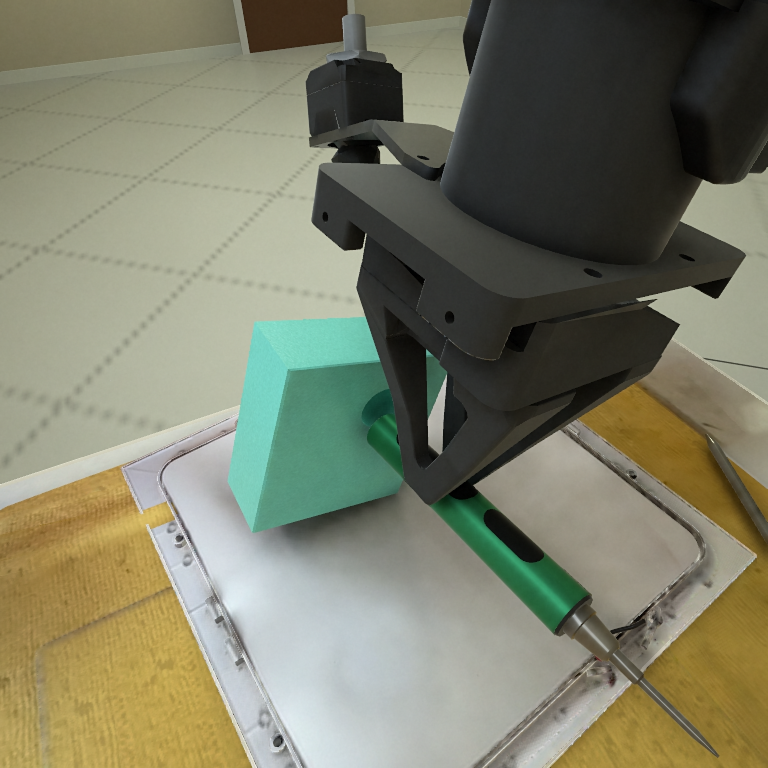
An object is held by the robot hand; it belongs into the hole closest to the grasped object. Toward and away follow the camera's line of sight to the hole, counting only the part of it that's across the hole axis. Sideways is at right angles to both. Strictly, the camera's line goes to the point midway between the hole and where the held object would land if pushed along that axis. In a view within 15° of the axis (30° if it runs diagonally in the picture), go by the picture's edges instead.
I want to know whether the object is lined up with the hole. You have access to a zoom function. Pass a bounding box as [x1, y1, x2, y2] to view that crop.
[300, 380, 490, 570]
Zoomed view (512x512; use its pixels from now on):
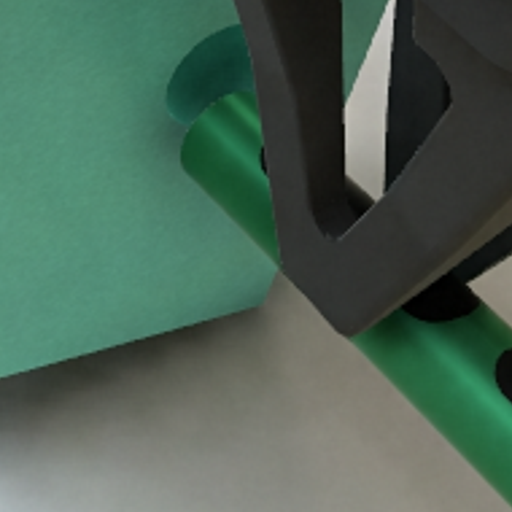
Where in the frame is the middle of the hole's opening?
(222,75)
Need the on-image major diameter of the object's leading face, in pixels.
107 px
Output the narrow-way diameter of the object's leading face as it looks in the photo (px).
62 px
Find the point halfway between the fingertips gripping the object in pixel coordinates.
(371,276)
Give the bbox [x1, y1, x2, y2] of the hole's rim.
[165, 23, 276, 126]
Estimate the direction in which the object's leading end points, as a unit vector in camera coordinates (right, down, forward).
[-0.59, -0.52, 0.62]
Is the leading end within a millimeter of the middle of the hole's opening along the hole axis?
no
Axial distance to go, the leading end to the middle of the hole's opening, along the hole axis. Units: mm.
5 mm
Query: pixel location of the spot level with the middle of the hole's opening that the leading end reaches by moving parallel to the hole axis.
(205,112)
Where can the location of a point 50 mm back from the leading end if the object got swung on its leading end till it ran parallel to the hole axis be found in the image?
(422,384)
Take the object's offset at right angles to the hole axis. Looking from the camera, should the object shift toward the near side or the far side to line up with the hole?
Near side
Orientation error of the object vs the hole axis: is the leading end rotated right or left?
left
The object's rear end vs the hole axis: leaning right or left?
right
